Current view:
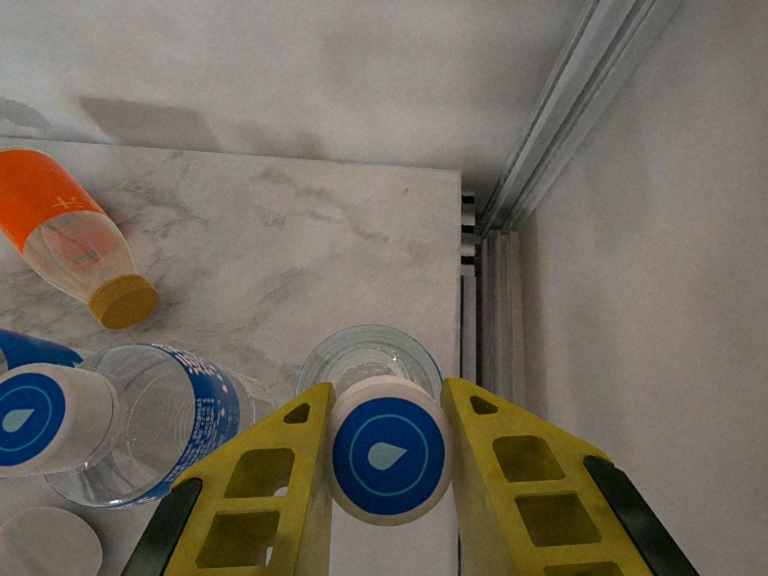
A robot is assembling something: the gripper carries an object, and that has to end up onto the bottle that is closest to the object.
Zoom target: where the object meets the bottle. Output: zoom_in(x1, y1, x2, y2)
zoom_in(210, 246, 540, 576)
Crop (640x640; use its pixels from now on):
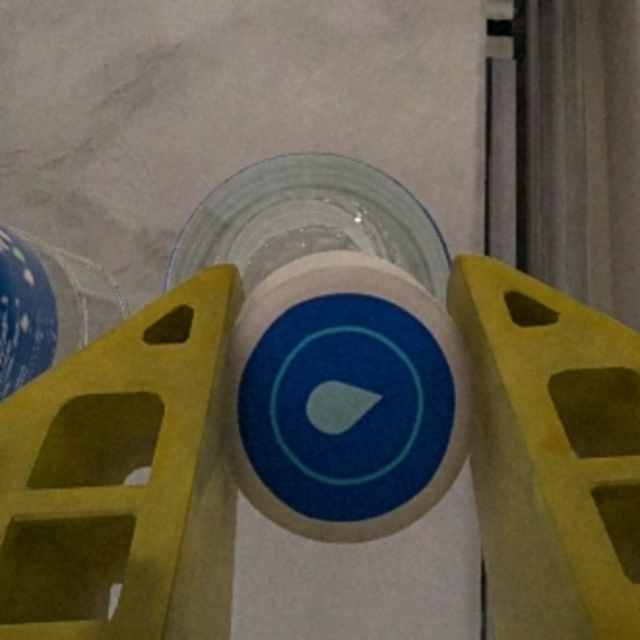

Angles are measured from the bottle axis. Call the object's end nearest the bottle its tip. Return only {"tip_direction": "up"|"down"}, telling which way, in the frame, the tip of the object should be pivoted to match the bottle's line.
{"tip_direction": "down"}

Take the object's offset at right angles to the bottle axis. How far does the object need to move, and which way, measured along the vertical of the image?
13.1 mm toward the top

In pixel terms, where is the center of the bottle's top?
(302, 274)

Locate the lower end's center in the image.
(340, 370)

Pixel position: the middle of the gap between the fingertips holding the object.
(336, 278)

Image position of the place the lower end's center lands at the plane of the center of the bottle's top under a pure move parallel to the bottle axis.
(339, 368)
